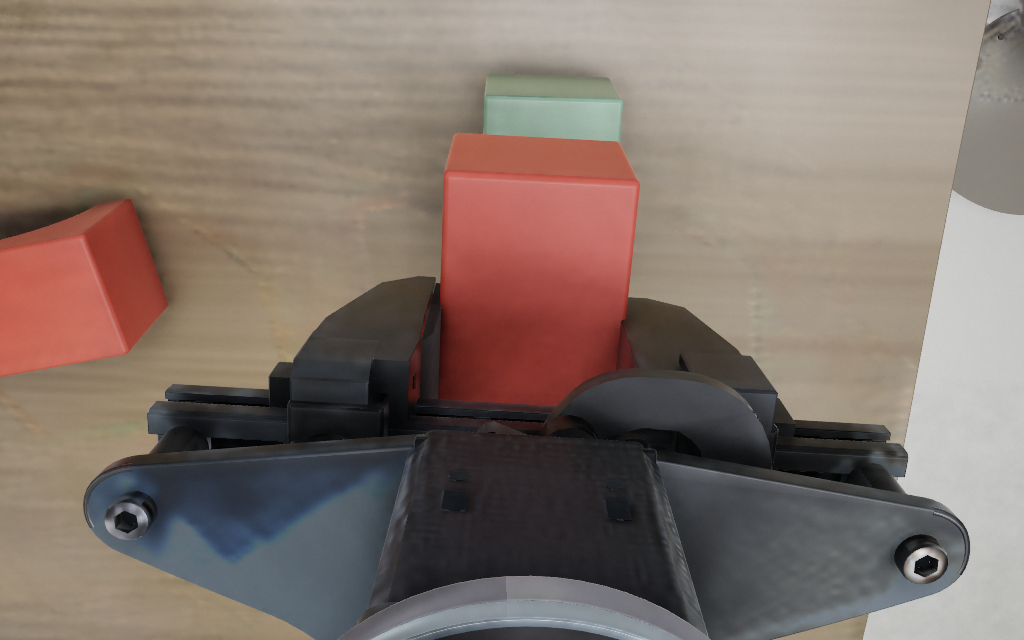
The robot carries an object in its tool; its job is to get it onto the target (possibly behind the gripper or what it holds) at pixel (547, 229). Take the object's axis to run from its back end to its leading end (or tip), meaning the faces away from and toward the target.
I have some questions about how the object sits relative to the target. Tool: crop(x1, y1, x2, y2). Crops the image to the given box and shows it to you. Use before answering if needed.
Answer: crop(80, 0, 700, 620)
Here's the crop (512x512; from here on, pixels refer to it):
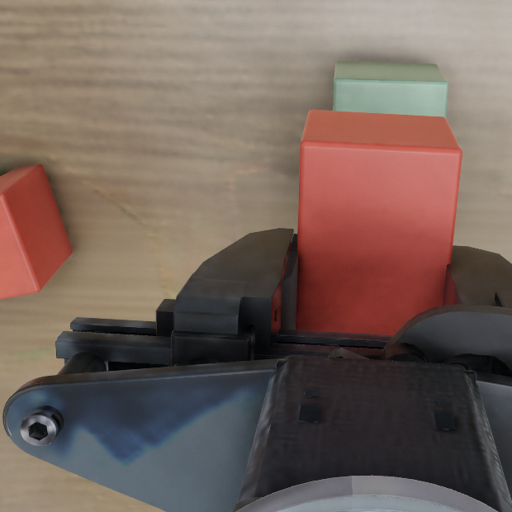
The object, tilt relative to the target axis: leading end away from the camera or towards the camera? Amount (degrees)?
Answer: 1 deg away
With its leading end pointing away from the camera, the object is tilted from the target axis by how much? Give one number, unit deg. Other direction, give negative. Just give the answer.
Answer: 1
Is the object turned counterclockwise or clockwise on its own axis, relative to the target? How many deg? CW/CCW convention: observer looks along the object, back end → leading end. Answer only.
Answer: 1 deg clockwise
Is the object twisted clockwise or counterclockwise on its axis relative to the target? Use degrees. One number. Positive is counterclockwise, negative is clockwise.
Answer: -1
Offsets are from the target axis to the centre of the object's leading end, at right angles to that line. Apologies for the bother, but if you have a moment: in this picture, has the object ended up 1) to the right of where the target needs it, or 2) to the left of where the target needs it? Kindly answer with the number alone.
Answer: 2
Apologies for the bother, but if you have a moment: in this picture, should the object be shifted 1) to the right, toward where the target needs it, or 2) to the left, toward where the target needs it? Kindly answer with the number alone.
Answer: 1
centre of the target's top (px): (386,189)
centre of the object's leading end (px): (369,241)
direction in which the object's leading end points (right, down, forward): [0.00, -0.38, 0.93]
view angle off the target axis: 18 deg
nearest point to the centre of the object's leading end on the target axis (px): (392,240)
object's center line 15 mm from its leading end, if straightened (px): (370,267)
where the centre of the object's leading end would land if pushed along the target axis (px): (366,190)
